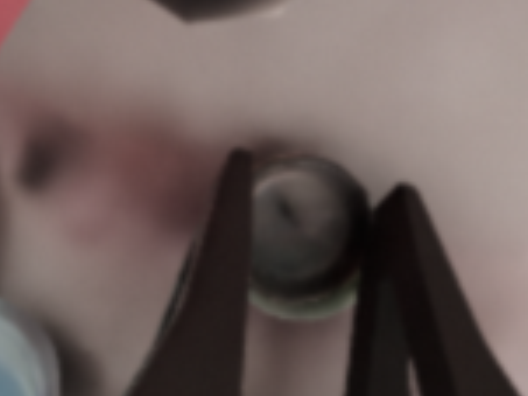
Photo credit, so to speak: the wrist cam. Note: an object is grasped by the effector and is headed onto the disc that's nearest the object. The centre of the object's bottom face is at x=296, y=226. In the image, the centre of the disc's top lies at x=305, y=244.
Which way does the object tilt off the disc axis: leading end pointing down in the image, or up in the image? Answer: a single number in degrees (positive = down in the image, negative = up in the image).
-4.0

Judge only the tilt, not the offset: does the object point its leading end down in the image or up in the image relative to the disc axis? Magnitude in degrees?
Up, 4.0°

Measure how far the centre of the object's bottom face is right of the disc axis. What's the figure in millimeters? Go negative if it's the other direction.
-2.0

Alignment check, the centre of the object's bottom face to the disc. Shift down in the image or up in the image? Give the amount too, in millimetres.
Down, 4.0 mm

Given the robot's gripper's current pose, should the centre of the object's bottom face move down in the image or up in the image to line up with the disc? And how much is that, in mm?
Down, 4.0 mm

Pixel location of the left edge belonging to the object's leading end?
x=220, y=229

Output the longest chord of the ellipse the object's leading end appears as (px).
151 px

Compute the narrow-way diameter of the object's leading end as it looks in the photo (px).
143 px

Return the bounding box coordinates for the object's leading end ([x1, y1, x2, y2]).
[220, 152, 369, 297]

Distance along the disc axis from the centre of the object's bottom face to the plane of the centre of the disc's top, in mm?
Unclear from nearly end-on: about 0 to 11 mm. A side view would settle it.
